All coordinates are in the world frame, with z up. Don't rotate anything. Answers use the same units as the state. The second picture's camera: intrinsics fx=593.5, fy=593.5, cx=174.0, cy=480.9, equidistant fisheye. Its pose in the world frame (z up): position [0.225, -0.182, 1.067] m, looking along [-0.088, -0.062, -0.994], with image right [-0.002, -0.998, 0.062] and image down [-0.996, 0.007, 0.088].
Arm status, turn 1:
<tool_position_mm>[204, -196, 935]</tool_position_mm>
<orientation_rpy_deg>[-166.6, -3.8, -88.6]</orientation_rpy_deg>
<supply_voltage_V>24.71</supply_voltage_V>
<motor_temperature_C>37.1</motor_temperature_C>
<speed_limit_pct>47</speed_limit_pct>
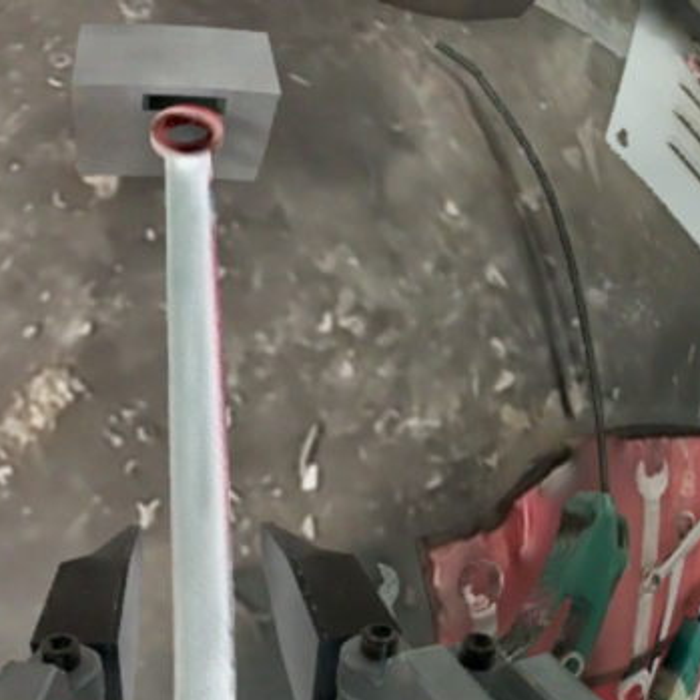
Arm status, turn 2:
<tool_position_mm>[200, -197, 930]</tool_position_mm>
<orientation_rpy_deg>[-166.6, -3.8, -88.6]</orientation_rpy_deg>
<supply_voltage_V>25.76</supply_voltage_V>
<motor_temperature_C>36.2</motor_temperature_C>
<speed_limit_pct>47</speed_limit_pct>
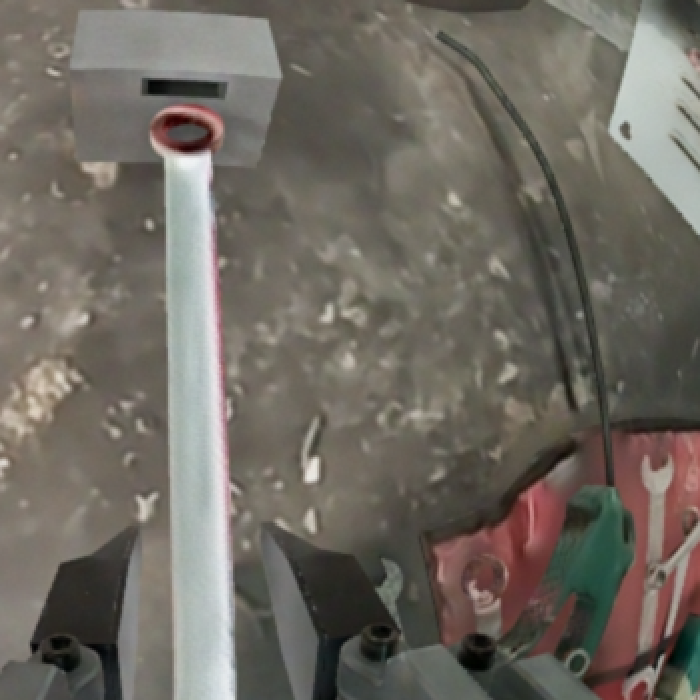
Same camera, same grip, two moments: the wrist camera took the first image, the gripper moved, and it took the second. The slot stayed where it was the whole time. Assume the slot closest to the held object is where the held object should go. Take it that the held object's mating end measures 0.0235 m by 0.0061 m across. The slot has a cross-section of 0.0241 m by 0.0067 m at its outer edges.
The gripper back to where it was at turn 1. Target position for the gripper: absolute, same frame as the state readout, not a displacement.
[204, -196, 935]
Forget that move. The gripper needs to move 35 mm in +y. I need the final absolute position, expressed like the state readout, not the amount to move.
[200, -162, 930]
